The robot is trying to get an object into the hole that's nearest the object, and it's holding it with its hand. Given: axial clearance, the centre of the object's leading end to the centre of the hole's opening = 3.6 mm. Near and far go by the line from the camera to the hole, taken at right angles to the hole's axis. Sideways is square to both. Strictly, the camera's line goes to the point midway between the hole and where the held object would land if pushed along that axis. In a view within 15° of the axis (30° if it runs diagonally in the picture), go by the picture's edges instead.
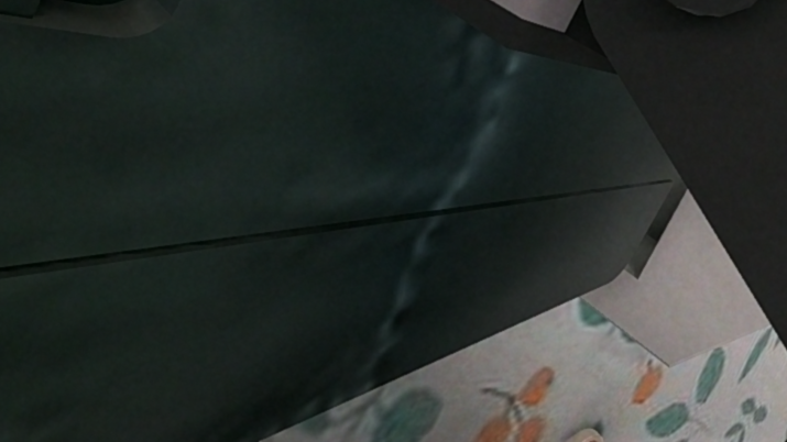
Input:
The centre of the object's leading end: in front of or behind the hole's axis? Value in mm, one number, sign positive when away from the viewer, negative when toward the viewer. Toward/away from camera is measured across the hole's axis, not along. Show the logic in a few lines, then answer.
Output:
Leading end at (652, 163), hole at (661, 160)
Gap along the axis ≈ 3.6 mm
Pushed straight in, it lands at (656, 161)
Its miss has a component of 5.2 px away from the viewer
Scale that way ≈ 3.45 px/mm
Offset = 5.2 / 3.45 = 1.5 mm
Final answer: 1.5
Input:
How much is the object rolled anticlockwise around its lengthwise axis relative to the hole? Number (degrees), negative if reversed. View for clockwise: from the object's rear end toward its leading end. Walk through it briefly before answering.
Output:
Across its leading end, its midline runs from (603, 251) to (703, 72)
Matched to the hole, that would run from (603, 251) to (703, 72)
So it's rolled about 0°
Final answer: 0
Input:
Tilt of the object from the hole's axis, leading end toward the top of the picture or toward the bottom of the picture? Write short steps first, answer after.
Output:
Leading end at (652, 163)
50 mm back along its center line: (556, 169)
If it were straight, that would be at (574, 207)
The difference has a component of 41.8 px toward the top of the picture
At about 5.27 px/mm, that's 41.8 / 5.27 = 7.9 mm
Its rear end leans asin(7.9 / 50) = 9° that way, so its leading end points toward the bottom of the picture
Final answer: down
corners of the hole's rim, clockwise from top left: (686, 38), (751, 72), (637, 279), (582, 239)
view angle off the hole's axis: 19°
